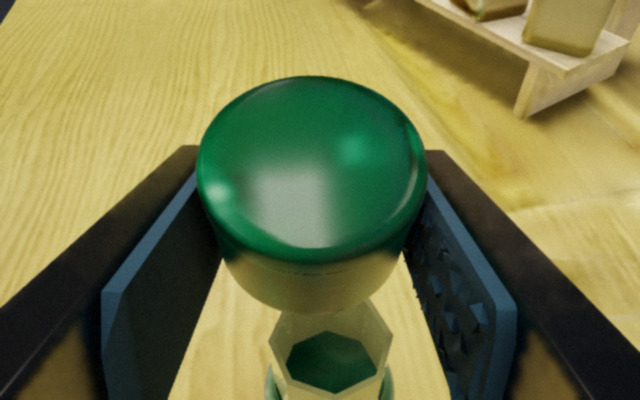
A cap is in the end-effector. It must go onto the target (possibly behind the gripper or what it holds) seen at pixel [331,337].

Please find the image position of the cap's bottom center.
(311, 228)

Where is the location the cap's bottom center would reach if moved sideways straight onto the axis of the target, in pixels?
(334, 248)

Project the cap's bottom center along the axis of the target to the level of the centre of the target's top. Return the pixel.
(312, 319)

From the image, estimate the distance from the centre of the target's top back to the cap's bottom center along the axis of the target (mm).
32.9

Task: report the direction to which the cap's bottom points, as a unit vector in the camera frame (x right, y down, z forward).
[-0.02, 0.54, 0.84]

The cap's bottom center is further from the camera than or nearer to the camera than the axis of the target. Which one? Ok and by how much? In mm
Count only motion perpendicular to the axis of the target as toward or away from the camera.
4.7 mm further

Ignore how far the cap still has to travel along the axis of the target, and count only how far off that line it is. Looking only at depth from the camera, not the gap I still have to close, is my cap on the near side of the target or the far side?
It's on the far side.

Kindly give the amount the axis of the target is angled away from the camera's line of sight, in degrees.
28.5

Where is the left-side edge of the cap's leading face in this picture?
(220, 226)

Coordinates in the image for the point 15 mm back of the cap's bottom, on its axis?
(312, 183)

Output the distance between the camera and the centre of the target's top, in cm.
11.5 cm

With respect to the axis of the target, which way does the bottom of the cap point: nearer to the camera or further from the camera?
further

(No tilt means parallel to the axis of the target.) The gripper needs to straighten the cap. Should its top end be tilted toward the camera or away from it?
away
